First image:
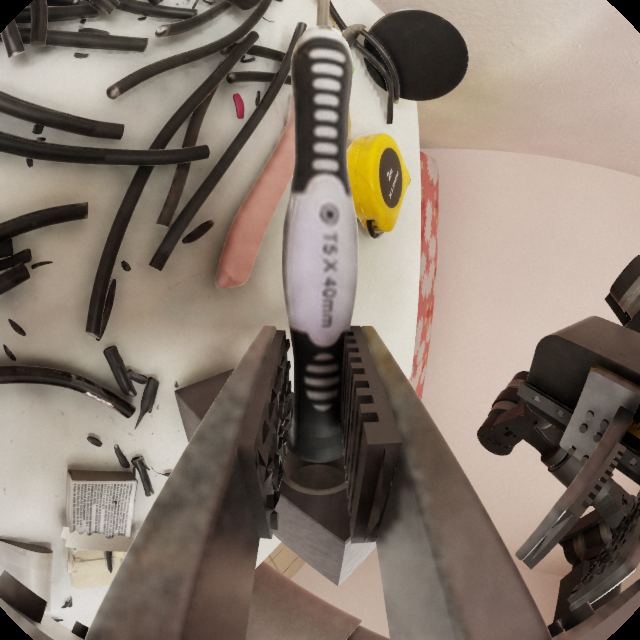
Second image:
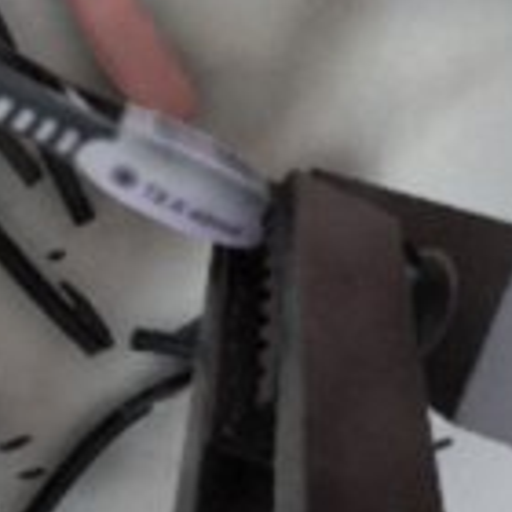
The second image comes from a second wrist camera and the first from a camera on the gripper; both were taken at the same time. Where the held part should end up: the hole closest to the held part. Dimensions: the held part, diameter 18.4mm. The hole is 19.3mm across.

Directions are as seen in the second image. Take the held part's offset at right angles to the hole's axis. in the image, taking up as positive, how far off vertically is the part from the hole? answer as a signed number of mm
+1.8 mm
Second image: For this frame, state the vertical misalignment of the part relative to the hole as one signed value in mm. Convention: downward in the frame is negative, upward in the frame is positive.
+1.8 mm
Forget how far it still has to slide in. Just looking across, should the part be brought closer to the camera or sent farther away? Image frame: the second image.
closer
